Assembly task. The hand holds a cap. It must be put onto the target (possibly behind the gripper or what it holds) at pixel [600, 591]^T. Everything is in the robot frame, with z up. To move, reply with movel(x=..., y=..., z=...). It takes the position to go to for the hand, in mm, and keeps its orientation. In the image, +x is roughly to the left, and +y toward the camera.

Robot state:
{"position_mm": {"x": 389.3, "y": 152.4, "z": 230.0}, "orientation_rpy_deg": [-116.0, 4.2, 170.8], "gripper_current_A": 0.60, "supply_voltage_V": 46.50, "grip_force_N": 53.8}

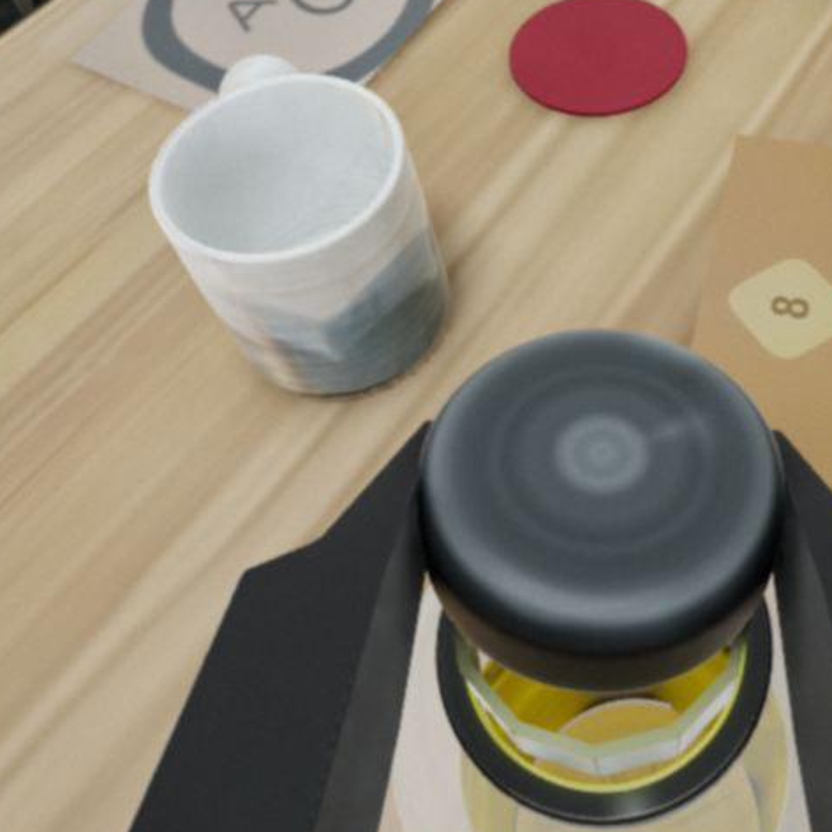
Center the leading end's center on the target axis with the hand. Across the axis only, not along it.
movel(x=390.4, y=159.9, z=230.0)
